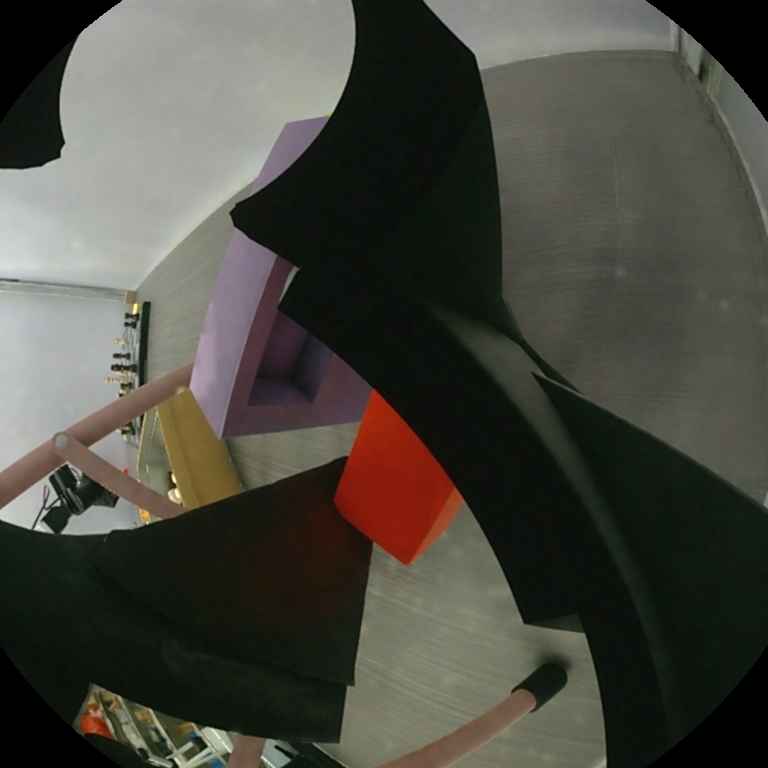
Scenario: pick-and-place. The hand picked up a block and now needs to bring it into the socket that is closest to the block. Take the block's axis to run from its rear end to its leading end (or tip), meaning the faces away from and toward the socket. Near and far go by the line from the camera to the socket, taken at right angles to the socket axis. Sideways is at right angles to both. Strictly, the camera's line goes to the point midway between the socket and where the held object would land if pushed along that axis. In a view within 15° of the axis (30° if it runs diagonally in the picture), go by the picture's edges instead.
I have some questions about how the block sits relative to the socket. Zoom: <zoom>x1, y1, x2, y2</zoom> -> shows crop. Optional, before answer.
<zoom>130, 110, 580, 560</zoom>
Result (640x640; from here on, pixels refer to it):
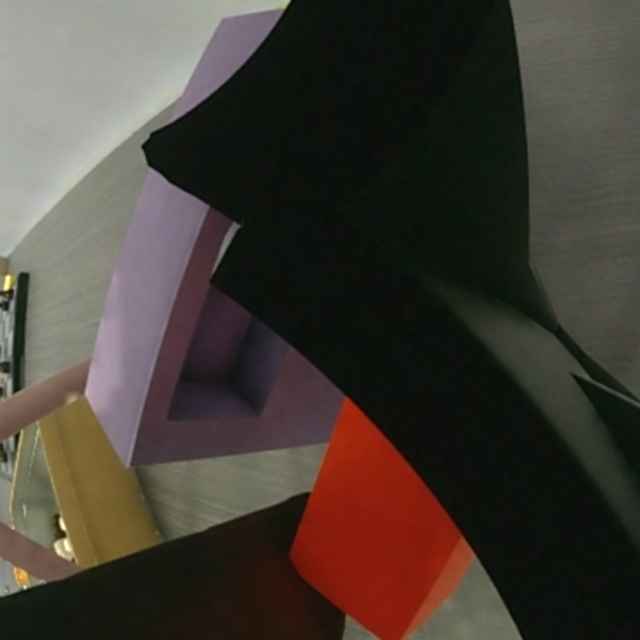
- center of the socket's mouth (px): [256, 311]
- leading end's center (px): [365, 441]
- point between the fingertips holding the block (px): [383, 421]
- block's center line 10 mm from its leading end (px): [409, 468]
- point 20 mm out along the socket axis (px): [321, 359]
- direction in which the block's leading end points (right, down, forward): [-0.76, -0.43, 0.49]
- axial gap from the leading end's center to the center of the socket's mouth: 29.9 mm
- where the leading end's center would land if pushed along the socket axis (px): [270, 363]

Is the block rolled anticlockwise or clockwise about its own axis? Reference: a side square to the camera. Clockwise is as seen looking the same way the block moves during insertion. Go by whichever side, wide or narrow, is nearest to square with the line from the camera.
anticlockwise

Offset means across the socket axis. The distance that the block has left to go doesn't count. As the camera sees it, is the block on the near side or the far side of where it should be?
the far side

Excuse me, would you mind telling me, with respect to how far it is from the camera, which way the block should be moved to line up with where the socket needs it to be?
Nearer the camera
